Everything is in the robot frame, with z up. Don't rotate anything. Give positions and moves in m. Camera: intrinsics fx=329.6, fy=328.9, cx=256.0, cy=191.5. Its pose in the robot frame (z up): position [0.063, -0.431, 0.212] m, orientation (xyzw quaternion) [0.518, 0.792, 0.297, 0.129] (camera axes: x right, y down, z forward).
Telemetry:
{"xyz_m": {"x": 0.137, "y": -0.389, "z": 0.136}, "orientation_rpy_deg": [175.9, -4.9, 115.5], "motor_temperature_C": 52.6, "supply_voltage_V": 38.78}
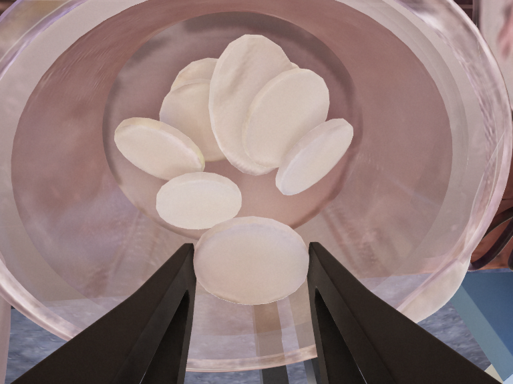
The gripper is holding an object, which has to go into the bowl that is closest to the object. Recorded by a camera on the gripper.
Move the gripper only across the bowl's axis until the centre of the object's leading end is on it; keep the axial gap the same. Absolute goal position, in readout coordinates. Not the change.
{"x": 0.136, "y": -0.390, "z": 0.136}
